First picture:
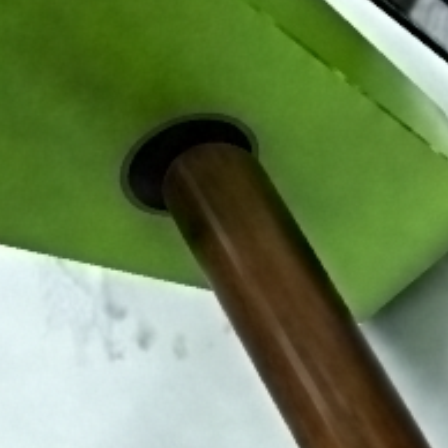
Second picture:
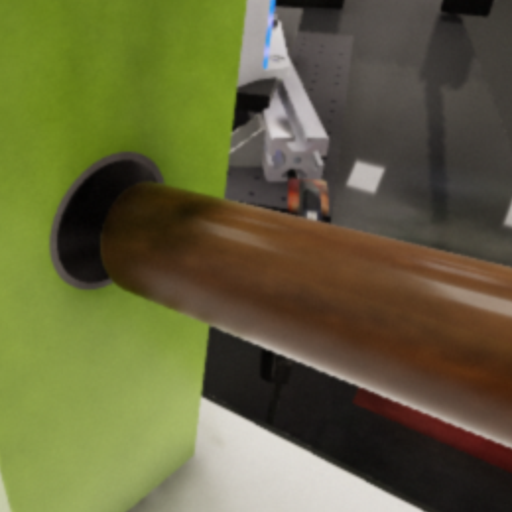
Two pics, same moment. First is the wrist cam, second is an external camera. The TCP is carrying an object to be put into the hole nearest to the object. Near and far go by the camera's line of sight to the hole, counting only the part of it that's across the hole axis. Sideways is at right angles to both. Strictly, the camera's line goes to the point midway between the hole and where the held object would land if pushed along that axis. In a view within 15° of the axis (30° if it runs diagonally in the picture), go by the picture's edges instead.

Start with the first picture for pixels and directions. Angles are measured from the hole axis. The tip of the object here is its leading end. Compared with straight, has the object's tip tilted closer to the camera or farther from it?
Farther from the camera.

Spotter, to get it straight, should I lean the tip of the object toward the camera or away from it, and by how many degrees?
Toward the camera, 13°

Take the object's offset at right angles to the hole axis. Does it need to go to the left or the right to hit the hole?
left

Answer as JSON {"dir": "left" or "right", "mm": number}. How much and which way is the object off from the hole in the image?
{"dir": "right", "mm": 1.5}
